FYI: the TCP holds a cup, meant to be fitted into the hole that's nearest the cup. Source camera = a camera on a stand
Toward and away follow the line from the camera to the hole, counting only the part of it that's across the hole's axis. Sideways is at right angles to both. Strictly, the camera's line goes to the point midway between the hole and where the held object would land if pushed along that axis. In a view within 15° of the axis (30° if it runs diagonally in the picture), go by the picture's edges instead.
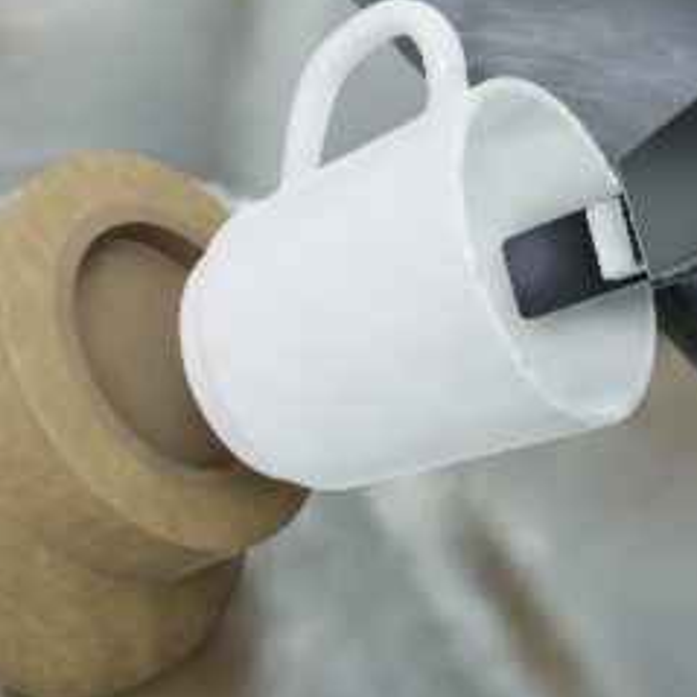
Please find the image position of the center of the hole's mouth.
(179, 343)

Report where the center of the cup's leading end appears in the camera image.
(269, 359)

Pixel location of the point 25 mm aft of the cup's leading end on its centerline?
(340, 332)

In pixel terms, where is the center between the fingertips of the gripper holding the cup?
(532, 280)

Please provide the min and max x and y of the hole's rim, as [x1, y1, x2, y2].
[72, 222, 274, 470]

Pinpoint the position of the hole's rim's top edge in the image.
(114, 225)

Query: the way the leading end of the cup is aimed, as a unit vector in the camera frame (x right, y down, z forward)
[-0.72, 0.24, 0.65]

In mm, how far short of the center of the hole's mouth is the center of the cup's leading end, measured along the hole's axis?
32.6 mm

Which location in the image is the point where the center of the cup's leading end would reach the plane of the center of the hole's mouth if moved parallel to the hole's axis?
(186, 403)

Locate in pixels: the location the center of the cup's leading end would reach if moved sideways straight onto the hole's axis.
(260, 297)

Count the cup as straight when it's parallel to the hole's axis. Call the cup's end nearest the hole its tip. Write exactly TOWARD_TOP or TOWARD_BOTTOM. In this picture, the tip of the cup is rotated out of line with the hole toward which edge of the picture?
TOWARD_TOP

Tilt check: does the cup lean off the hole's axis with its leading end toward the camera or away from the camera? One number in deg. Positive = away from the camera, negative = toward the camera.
3

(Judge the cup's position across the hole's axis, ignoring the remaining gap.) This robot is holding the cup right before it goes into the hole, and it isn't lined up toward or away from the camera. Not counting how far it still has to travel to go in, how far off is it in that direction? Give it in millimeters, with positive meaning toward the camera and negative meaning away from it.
+10.0 mm
